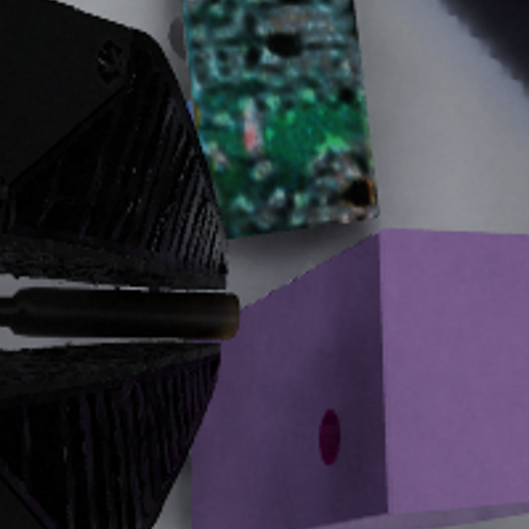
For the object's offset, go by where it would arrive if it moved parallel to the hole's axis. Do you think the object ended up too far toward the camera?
Yes
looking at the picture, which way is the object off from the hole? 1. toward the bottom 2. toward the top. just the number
2
